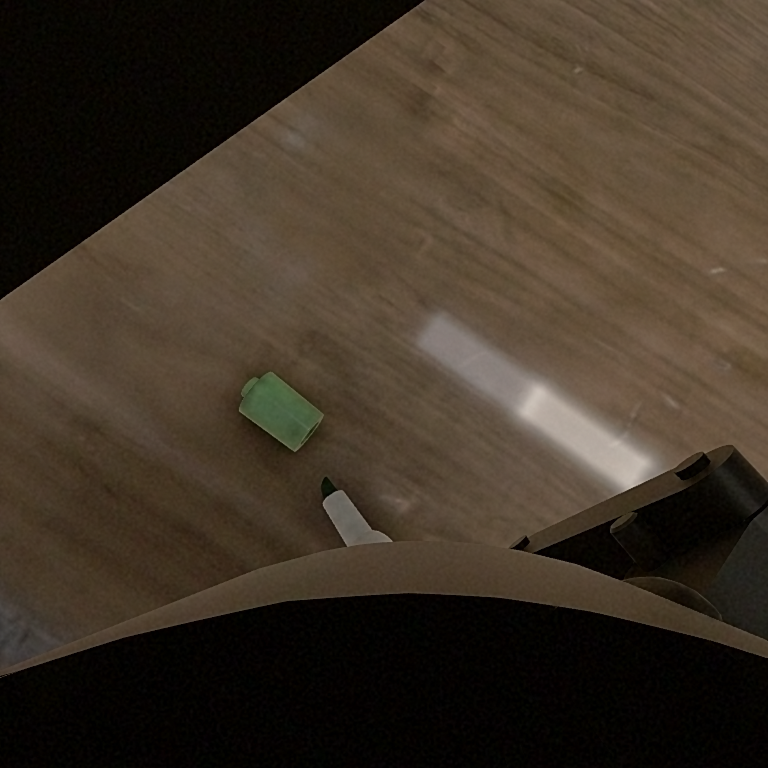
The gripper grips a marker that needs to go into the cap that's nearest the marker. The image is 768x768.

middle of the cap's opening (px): [309, 433]
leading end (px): [323, 479]
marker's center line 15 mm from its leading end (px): [348, 516]
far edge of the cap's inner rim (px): [310, 434]
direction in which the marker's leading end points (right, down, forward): [-0.57, -0.73, 0.37]
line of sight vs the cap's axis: 84.4°
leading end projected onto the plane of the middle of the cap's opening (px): [292, 455]

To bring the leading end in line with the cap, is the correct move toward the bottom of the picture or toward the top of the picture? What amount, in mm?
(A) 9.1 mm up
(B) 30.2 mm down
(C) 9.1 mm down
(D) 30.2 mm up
A

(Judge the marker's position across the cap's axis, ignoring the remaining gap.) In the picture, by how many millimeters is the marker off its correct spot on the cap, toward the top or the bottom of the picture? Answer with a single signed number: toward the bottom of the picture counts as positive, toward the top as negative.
+9.1 mm

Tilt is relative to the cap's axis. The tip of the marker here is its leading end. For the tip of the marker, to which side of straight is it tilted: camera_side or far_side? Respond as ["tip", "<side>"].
["tip", "far_side"]

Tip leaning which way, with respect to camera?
Away from the camera.

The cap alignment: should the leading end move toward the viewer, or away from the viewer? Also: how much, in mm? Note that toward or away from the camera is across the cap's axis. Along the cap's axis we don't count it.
Can't tell exactly from this view: somewhere between 4.0 mm toward and 10.0 mm away. A closer look or another angle would help.
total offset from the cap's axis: 9.1 mm
